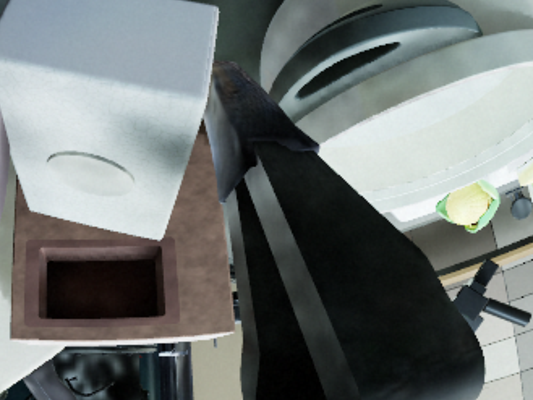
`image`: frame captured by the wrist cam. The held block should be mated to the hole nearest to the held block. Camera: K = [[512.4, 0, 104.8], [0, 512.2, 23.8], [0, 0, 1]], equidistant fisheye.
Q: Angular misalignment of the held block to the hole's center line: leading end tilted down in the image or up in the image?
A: Down
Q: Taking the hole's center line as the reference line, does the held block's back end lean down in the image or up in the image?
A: Up
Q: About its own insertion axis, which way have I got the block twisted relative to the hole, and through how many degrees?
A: Clockwise, through 15 degrees.
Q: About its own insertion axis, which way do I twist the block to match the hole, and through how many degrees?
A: Counterclockwise, through 15 degrees.
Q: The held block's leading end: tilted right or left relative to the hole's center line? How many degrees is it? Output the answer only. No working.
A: 0 degrees
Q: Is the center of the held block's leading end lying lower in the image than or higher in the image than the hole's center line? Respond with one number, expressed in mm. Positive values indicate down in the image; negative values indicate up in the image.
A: -21.6
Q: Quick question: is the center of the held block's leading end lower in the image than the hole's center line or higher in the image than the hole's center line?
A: Higher
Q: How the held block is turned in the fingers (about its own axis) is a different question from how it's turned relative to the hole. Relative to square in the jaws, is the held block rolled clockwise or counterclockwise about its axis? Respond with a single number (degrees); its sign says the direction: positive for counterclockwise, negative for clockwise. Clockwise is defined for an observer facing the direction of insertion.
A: -15
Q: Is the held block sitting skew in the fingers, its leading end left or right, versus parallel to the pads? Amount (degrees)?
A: 1 degree right
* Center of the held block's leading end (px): (103, 192)
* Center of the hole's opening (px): (101, 282)
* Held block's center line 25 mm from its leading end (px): (103, 153)
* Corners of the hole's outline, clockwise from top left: (39, 247), (161, 245), (165, 316), (38, 318)
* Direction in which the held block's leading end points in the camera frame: [0.00, 0.66, 0.75]
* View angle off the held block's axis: 23 degrees
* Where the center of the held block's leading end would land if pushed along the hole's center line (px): (103, 221)
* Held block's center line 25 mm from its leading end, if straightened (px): (103, 160)
